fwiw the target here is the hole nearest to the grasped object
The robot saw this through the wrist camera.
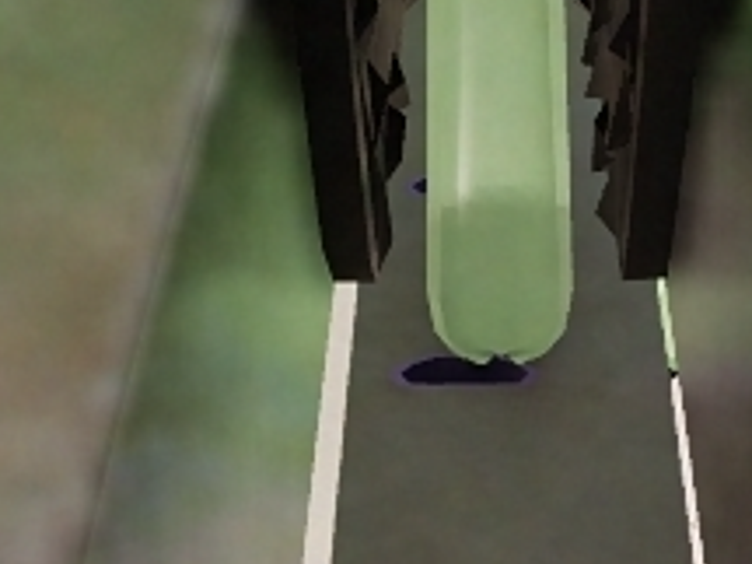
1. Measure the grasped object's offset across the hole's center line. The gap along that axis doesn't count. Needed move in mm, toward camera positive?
-10.2 mm
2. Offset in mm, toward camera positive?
10.2 mm
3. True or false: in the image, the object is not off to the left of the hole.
True
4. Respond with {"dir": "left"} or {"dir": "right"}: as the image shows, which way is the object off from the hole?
{"dir": "right"}
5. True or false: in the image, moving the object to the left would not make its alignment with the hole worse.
True
